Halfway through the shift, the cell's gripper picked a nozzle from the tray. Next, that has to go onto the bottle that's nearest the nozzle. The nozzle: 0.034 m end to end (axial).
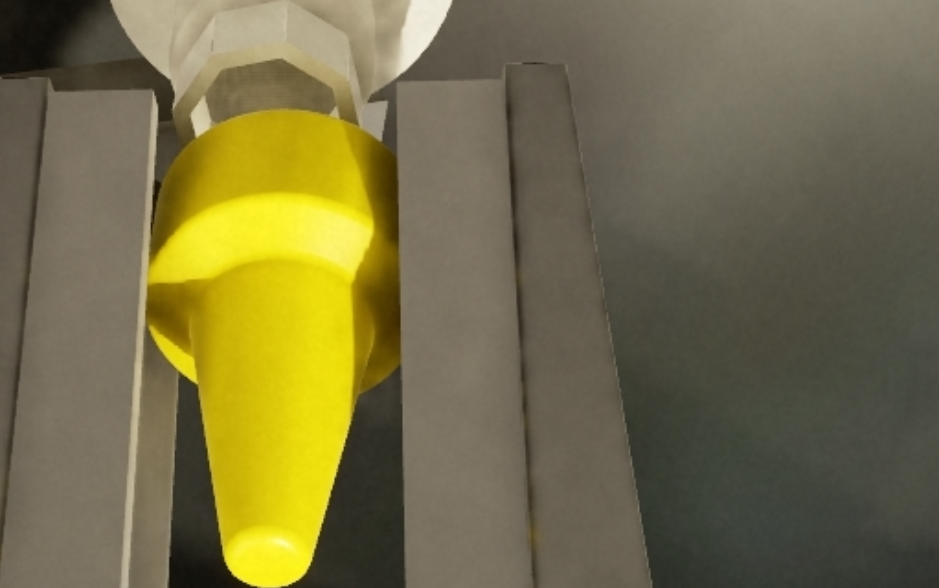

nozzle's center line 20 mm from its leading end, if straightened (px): [282, 369]
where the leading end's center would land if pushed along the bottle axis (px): [290, 154]
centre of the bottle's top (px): [267, 127]
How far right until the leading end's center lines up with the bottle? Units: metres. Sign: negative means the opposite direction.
-0.0020
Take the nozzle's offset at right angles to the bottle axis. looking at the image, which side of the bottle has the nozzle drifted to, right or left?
right
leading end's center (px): [288, 212]
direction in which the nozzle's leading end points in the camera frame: [0.05, -0.55, 0.83]
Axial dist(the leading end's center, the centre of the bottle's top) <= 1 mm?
no
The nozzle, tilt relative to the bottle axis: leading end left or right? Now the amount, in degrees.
1° right
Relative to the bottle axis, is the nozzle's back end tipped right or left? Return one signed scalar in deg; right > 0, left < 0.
-1
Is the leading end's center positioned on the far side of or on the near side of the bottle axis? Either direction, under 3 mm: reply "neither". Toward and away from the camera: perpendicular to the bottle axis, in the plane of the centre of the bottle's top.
neither
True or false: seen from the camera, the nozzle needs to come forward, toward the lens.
True
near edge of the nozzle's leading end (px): [294, 104]
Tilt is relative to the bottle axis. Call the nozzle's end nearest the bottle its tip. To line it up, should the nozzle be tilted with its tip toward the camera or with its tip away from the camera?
Tilt it 7° with its tip away from the camera.
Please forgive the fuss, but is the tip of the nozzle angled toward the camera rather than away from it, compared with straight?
Yes
